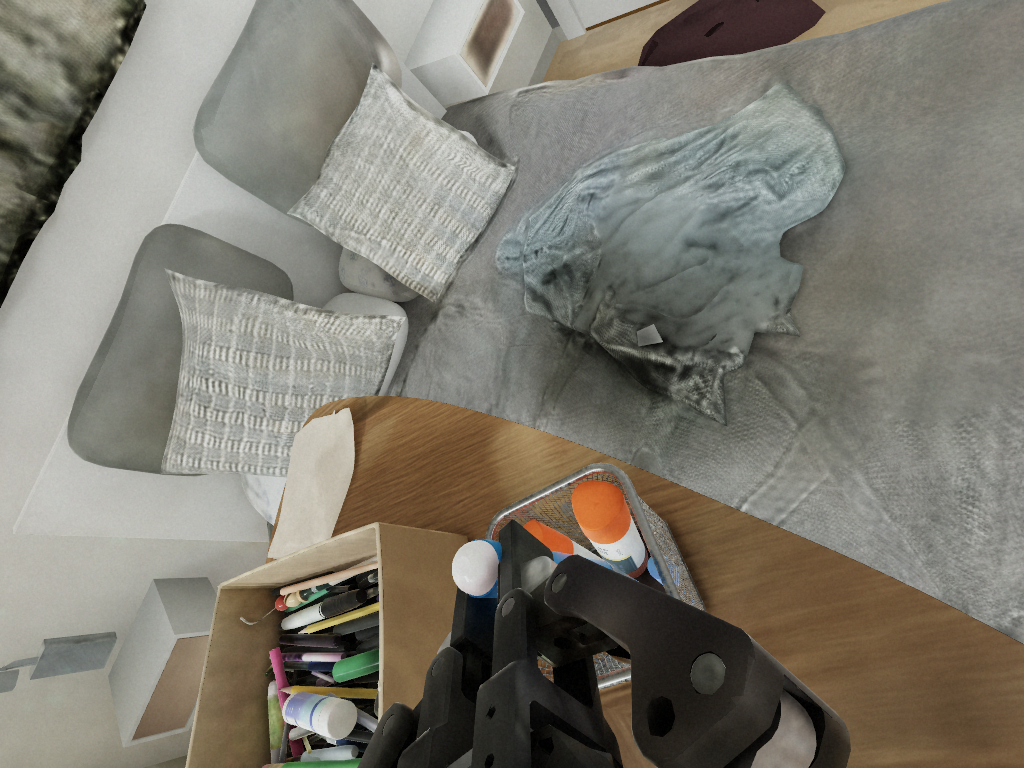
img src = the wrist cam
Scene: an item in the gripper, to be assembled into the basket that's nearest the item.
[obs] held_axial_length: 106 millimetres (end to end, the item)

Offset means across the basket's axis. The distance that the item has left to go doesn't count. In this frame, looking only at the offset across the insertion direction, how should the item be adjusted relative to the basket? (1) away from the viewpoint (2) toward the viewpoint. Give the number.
1
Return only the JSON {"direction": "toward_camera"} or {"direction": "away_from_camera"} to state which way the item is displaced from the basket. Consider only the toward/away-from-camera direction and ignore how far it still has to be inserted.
{"direction": "toward_camera"}
